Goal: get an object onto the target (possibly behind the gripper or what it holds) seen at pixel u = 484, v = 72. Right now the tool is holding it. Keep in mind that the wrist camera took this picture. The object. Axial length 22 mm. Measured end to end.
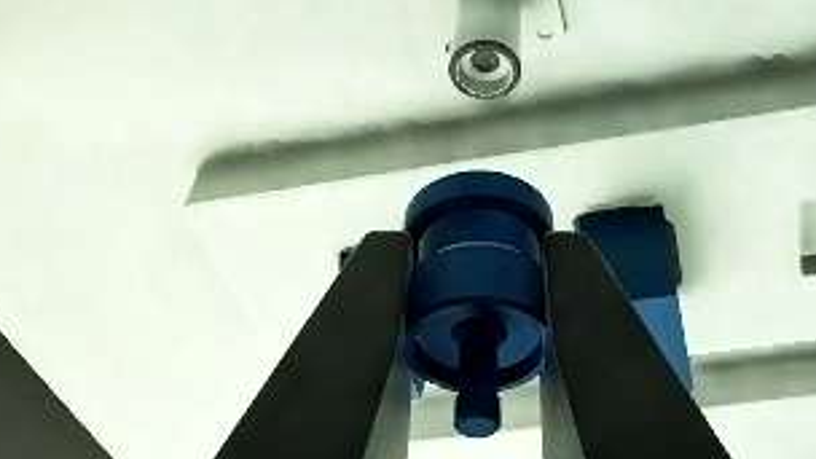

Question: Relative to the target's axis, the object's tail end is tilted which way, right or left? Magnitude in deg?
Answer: 1° right
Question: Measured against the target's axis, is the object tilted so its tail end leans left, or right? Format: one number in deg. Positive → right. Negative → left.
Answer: 1
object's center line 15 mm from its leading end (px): (476, 348)
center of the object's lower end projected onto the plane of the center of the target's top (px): (485, 95)
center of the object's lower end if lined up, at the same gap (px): (478, 195)
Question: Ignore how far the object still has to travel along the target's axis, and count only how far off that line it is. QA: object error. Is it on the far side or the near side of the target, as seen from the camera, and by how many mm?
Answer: Far side, 3.4 mm
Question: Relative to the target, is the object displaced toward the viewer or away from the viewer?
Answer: Away from the viewer
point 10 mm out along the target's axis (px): (481, 129)
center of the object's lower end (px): (478, 220)
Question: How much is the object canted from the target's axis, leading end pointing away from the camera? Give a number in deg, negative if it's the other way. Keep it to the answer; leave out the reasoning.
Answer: 0
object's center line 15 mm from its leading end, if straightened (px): (472, 347)
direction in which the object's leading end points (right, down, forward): [-0.02, -0.61, 0.79]
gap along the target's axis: 20.0 mm
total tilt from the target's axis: 1°
